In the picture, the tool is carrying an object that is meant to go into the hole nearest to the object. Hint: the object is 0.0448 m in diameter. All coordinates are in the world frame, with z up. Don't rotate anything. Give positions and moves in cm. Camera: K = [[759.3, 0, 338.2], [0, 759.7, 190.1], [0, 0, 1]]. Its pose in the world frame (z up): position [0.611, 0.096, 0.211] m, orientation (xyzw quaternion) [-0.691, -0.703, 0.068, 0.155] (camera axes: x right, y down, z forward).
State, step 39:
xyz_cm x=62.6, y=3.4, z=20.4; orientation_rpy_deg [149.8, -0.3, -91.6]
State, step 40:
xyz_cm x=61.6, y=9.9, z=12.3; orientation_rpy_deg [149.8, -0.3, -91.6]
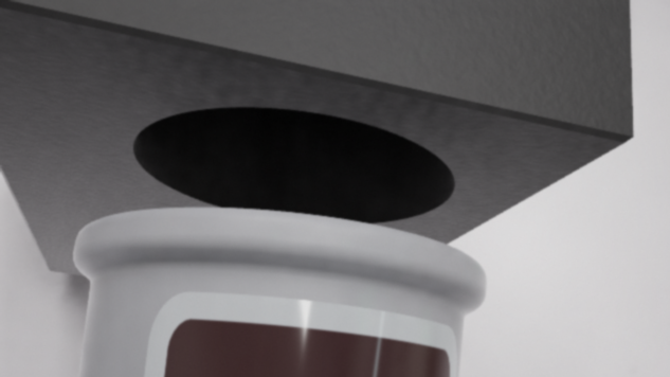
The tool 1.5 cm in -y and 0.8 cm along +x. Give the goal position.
x=62.4, y=8.4, z=12.3

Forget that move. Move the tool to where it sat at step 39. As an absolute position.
x=62.6, y=3.4, z=20.4

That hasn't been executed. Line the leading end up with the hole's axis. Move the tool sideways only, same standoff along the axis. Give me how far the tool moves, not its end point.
x=0.0, y=0.0, z=-1.9
